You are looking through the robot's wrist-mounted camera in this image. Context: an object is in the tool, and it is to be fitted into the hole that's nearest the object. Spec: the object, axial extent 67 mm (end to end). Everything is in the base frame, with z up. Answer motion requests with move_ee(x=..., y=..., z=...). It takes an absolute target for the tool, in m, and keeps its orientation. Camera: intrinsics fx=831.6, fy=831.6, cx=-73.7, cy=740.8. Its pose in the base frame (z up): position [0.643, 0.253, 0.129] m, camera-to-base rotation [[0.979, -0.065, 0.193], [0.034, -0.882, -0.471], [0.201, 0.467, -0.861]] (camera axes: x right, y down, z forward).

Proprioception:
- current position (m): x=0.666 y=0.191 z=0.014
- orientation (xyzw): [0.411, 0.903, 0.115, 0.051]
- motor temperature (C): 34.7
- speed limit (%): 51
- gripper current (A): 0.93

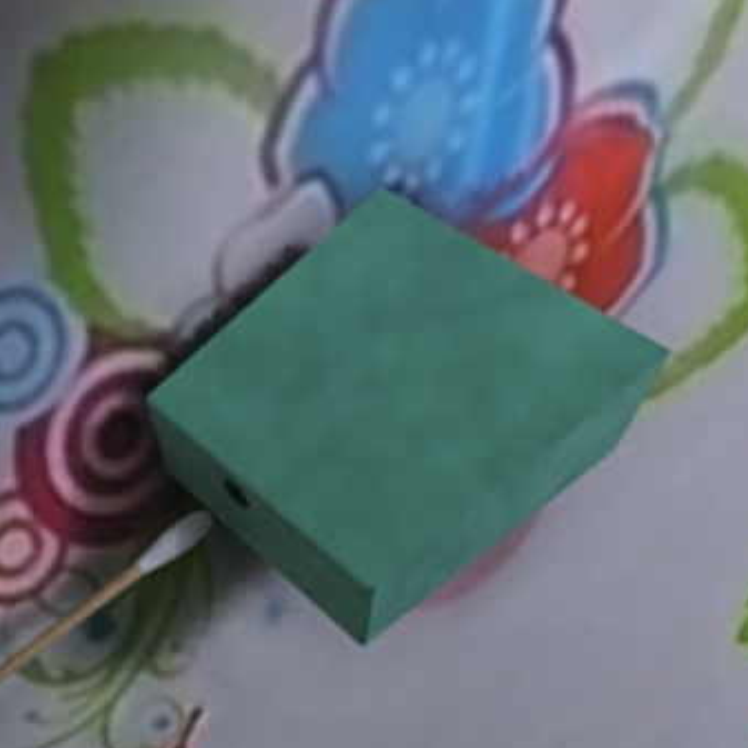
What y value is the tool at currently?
0.191 m

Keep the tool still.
move_ee(x=0.666, y=0.191, z=0.014)

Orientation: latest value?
[0.411, 0.903, 0.115, 0.051]
